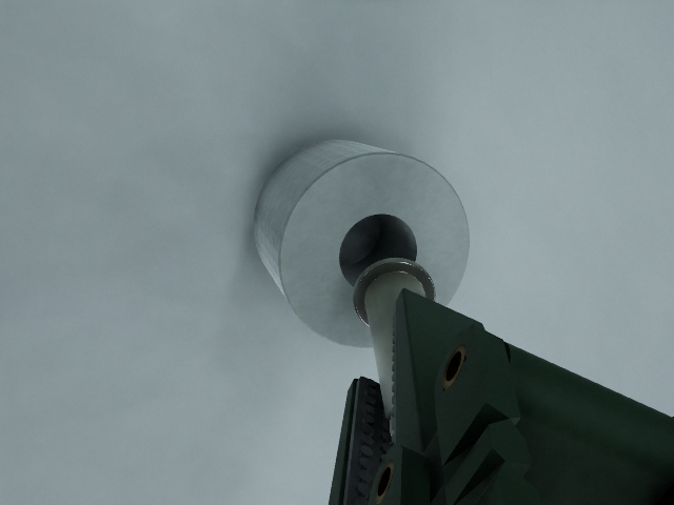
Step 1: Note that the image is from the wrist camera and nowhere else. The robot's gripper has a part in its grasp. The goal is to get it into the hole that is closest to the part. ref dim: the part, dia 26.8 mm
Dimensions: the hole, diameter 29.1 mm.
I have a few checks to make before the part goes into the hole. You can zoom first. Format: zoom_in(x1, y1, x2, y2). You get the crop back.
zoom_in(290, 170, 500, 380)
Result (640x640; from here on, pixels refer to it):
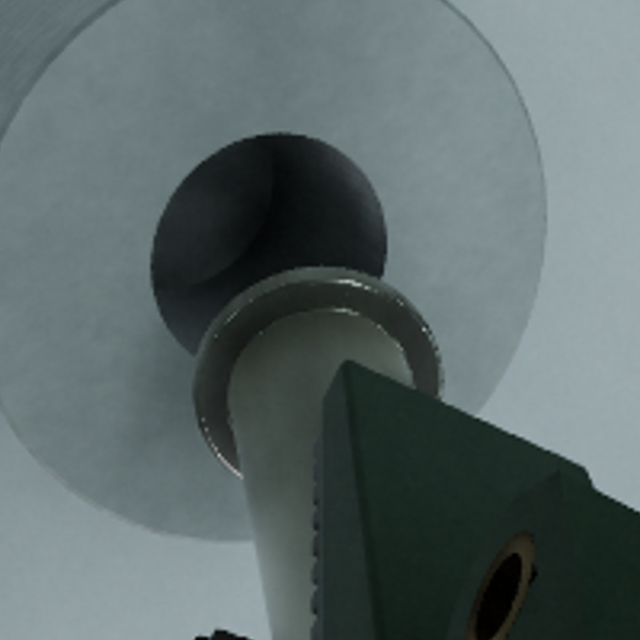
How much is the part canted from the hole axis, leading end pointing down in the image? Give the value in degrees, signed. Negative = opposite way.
-8
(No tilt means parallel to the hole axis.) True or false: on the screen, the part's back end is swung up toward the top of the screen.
False
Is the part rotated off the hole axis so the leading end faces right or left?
right
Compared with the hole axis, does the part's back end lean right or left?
left
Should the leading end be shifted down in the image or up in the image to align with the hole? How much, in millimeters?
up, 9 mm
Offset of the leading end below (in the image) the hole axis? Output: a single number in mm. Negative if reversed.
9
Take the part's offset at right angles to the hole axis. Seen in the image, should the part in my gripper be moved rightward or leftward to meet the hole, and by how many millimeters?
Rightward, 1 mm
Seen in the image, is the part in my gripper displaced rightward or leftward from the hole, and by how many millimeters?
Leftward, 1 mm
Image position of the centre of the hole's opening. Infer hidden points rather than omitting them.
[271, 257]
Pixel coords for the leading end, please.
[315, 378]
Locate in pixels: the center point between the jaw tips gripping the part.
[376, 595]
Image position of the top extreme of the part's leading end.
[320, 264]
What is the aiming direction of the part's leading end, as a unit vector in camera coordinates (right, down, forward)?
[-0.04, -0.39, 0.92]
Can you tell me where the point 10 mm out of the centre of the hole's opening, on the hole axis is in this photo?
[302, 280]
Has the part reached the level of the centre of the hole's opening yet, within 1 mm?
no
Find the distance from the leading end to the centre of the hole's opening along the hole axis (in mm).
17 mm
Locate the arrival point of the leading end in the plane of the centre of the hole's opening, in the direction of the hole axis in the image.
[261, 332]
